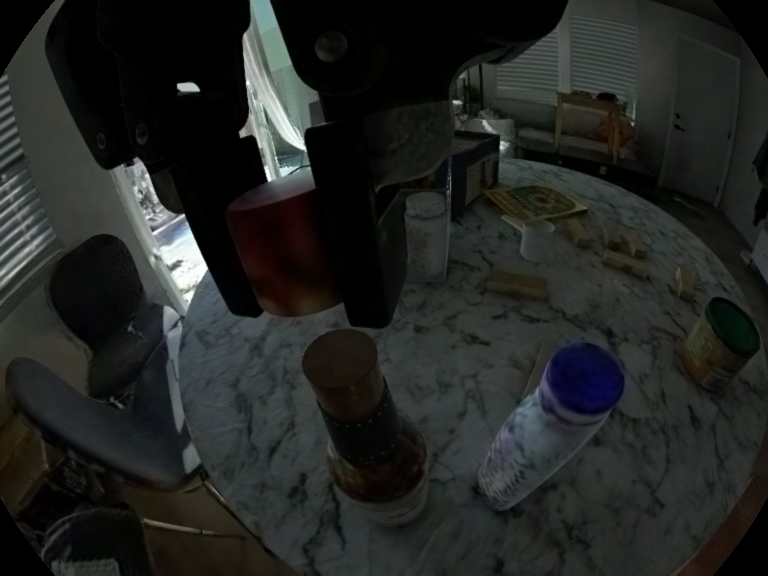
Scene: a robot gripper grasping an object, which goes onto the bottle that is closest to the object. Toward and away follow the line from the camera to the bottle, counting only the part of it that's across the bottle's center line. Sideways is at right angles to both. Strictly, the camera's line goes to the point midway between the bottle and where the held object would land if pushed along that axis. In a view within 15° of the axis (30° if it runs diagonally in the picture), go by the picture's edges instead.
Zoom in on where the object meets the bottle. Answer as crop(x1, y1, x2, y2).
crop(150, 100, 490, 440)
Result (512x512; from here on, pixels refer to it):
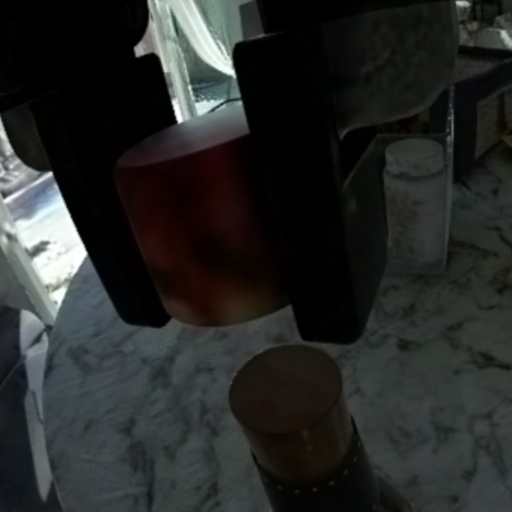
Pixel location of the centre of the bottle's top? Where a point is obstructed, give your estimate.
x=283, y=385
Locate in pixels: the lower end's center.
x=246, y=268
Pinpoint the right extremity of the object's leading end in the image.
x=331, y=239
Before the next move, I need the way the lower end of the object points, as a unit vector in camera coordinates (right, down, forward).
[0.17, 0.81, 0.56]
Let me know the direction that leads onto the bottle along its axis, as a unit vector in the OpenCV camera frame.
[0.11, 0.78, 0.61]
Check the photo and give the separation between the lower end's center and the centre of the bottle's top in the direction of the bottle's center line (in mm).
26.4 mm
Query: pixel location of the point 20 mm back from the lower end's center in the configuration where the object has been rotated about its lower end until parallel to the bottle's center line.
x=209, y=135
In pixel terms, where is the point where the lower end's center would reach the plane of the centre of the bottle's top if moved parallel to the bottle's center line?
x=285, y=386
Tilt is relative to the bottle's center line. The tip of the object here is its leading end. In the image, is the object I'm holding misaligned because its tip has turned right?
Yes
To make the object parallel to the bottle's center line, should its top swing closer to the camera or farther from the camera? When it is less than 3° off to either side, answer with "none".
closer
